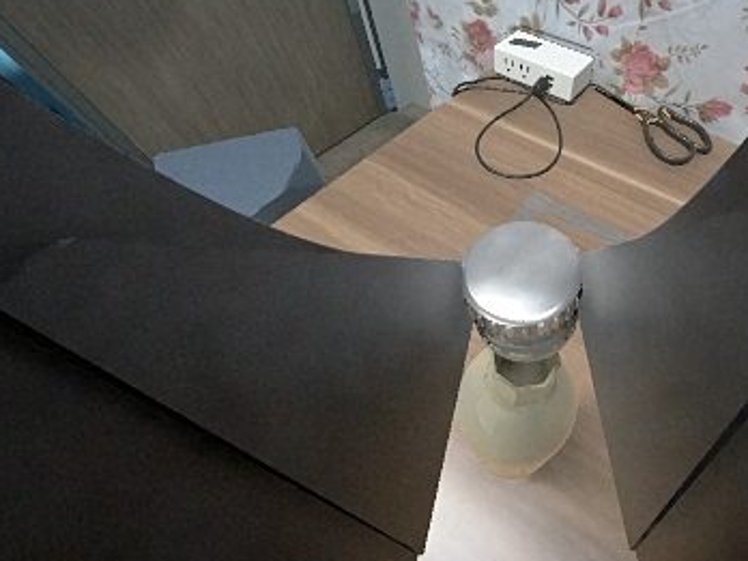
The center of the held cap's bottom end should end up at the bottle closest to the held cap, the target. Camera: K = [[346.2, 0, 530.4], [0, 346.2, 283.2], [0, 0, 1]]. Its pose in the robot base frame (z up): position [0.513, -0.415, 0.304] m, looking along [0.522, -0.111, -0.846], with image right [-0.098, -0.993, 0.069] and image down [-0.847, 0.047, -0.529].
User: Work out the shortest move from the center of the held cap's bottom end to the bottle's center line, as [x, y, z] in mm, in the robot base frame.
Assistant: [-5.7, 0.0, 0.0]
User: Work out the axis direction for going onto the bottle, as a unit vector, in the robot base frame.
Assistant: [0.00, 0.00, -1.00]
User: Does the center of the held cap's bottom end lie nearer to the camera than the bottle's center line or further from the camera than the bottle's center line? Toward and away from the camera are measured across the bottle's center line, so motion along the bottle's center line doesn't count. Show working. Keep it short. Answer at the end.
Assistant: Leading end at (527, 314), bottle at (524, 355)
Gap along the axis ≈ 23.0 mm
Pushed straight on, it lands at (523, 341)
Its miss has a component of 13.7 px further from the camera
Scale that way ≈ 2.47 px/mm
Offset = 13.7 / 2.47 = 5.5 mm
Final answer: further
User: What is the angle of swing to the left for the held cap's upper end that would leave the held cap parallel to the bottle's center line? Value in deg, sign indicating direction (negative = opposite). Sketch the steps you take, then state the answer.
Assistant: Leading end at (527, 314)
20 mm back along its center line: (522, 284)
If it were straight, that would be at (531, 281)
The difference has a component of 7.9 px to the left
At about 3.56 px/mm, that's 7.9 / 3.56 = 2.2 mm
Its upper end leans asin(2.2 / 20) = 6° that way, so its leading end points to the right
Final answer: -6
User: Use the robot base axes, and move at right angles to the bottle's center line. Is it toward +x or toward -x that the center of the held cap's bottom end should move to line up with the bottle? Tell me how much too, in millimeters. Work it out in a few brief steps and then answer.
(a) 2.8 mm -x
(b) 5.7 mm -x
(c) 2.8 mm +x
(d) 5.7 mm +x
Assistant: Move to the right ≈ 1.3 mm, along [-0.22, -0.98, 0.00]
Move further from the camera ≈ -5.5 mm, along [0.98, -0.22, 0.00]
x: 1.3 × -0.22 + -5.5 × 0.98 = -5.7 mm
Final answer: b
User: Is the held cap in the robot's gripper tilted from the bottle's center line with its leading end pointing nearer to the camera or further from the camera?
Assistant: further
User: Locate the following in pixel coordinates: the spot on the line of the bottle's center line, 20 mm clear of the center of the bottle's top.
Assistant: (528, 333)
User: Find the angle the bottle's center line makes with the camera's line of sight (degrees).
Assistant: 21°
